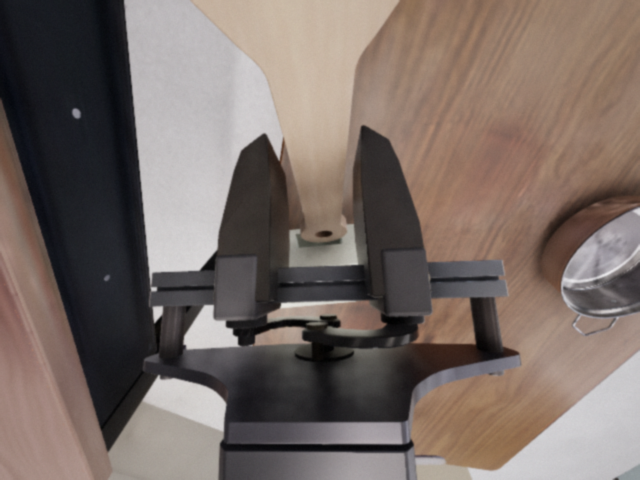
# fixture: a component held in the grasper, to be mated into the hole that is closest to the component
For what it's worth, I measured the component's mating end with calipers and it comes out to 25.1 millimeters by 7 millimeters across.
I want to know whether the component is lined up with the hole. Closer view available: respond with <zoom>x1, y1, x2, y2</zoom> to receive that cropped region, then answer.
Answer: <zoom>220, 40, 440, 260</zoom>
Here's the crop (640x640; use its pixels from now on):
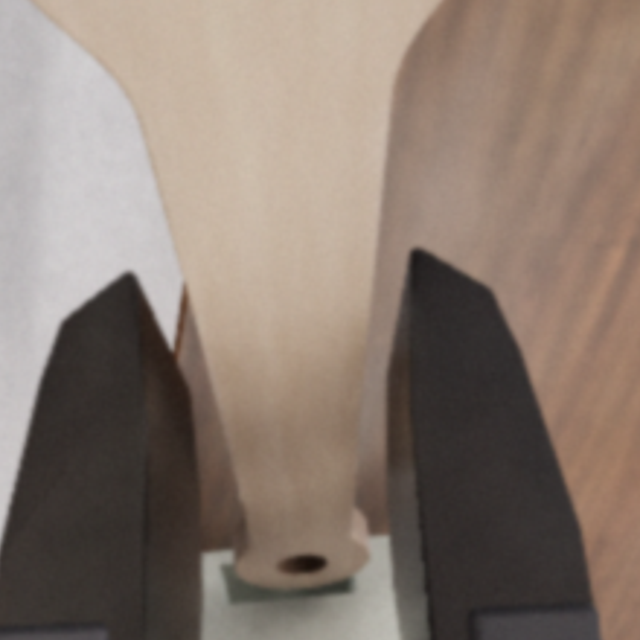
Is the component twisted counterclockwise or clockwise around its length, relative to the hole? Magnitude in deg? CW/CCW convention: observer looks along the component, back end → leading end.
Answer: 0.5° counterclockwise
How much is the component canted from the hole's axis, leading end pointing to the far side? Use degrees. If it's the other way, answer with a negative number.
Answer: 13.4
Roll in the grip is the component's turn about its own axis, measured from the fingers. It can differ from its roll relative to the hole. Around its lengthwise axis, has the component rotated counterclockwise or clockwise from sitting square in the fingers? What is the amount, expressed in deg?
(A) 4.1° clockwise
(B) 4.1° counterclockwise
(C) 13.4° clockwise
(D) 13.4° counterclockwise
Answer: B
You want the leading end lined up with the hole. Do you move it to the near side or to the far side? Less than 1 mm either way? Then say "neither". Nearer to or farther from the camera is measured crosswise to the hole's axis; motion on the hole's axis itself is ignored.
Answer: Far side
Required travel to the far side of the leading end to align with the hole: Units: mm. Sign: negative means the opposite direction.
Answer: 2.2
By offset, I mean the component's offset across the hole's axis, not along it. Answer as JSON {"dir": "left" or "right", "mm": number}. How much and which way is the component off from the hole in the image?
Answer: {"dir": "right", "mm": 3.4}
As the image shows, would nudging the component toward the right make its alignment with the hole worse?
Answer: Yes
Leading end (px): (303, 572)
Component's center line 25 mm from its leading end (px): (298, 519)
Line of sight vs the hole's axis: 34.0°
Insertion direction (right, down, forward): [0.06, 0.55, 0.83]
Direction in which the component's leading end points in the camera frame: [0.05, 0.34, 0.94]
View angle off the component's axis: 21.0°
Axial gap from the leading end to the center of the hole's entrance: 4.8 mm
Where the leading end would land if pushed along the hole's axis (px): (304, 585)
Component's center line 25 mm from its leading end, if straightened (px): (296, 490)
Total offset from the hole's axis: 4.1 mm
